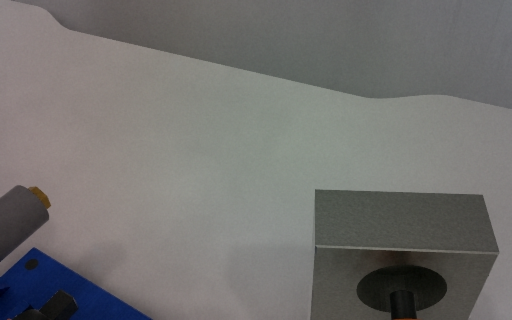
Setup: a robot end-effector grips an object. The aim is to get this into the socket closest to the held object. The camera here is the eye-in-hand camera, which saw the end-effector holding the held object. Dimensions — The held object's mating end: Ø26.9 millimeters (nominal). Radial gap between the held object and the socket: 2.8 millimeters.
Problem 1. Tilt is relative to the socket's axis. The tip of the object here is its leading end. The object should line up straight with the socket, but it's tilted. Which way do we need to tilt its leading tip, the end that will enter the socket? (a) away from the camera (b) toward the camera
a
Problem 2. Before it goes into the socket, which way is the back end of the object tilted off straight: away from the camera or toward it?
The back end is tilted 12° away from the camera.
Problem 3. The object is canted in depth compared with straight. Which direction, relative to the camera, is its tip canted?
Toward the camera
